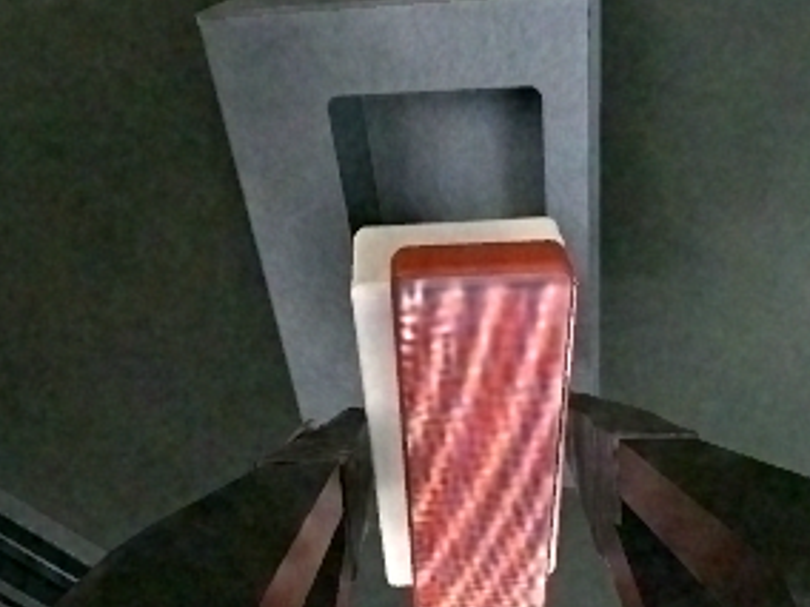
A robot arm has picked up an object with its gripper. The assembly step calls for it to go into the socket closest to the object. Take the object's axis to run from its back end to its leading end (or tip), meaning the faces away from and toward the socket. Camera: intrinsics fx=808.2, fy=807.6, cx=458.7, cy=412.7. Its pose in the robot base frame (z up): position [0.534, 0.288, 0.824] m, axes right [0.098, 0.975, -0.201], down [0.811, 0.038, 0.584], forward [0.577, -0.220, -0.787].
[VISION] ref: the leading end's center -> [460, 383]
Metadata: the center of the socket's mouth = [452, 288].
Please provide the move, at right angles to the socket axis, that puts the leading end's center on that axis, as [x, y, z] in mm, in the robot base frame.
[-16.4, -1.6, 0.0]

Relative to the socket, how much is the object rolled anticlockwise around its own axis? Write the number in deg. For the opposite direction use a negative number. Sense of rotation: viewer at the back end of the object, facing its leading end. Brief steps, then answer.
Across its leading end, its midline runs from [372, 389] to [547, 378]
Matched to the socket, that would run from [373, 394] to [547, 372]
So it's rolled about 5° clockwise
Final answer: -5

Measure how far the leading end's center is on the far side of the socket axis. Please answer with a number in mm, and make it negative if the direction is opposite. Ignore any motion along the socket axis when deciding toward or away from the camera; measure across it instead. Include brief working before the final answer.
Leading end at [460, 383], socket at [452, 288]
Gap along the axis ≈ 8.4 mm
Pushed straight in, it lands at [468, 360]
Its miss has a component of 61.3 px further from the camera
Scale that way ≈ 4.31 px/mm
Offset = 61.3 / 4.31 = 14.2 mm
Final answer: 14.2

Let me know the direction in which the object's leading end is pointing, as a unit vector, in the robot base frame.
[-0.07, -0.27, -0.96]

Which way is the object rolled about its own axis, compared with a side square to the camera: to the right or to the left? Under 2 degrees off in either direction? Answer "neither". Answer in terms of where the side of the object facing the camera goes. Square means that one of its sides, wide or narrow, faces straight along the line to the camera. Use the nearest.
right

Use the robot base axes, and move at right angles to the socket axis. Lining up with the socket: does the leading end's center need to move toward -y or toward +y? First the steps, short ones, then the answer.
Move to the right ≈ -8.2 mm, along [0.41, 0.91, 0.00]
Move further from the camera ≈ -14.2 mm, along [0.91, -0.41, 0.00]
y: -8.2 × 0.91 + -14.2 × -0.41 = -1.6 mm
Final answer: -y

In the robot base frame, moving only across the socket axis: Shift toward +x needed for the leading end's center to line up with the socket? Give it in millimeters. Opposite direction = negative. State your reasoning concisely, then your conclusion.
Move to the right ≈ -8.2 mm, along [0.41, 0.91, 0.00]
Move further from the camera ≈ -14.2 mm, along [0.91, -0.41, 0.00]
x: -8.2 × 0.41 + -14.2 × 0.91 = -16.3 mm
Final answer: -16.3

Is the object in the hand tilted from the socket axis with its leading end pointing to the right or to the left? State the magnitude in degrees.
left, 16 degrees

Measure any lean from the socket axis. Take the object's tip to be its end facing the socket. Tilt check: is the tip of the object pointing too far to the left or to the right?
left

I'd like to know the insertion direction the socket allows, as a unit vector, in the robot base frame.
[0.00, 0.00, -1.00]
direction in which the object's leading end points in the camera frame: [-0.07, -0.63, 0.77]
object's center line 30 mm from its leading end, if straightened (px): [424, 484]
